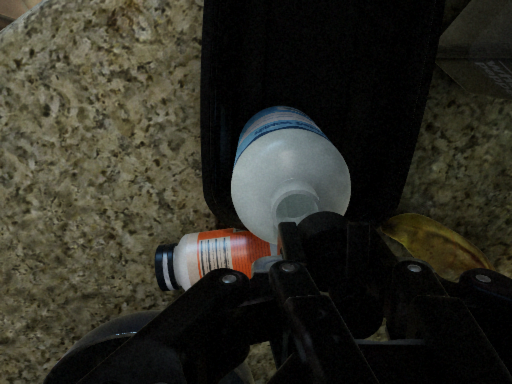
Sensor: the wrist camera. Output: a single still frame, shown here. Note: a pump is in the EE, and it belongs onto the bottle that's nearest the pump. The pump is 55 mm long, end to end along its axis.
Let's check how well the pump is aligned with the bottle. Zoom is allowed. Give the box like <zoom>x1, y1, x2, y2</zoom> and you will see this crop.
<zoom>160, 130, 400, 370</zoom>
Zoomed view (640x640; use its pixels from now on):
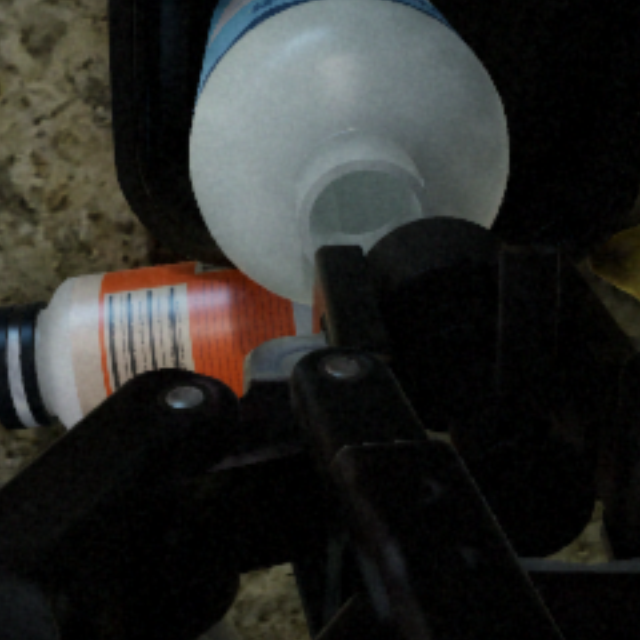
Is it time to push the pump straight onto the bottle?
Not yet. Move the pump 7.4 mm left and 7.7 mm closer to the camera. Then slide it straight on.
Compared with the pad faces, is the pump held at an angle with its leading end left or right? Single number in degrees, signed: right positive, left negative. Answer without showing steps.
0
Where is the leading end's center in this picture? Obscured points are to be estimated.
(436, 296)
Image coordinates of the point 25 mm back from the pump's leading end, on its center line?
(469, 372)
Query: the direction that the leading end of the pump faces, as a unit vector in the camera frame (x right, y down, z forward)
[-0.02, -0.30, 0.95]
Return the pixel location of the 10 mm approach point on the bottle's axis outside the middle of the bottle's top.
(372, 246)
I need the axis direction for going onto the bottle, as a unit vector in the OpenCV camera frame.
[-0.01, -0.32, 0.95]
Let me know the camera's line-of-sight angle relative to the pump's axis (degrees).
27
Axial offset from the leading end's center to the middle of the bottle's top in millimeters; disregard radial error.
19.1 mm
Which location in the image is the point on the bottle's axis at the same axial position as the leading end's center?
(378, 268)
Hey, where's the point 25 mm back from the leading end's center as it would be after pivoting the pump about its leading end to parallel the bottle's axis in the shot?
(467, 375)
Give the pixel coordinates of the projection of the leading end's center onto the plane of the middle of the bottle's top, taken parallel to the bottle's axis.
(418, 249)
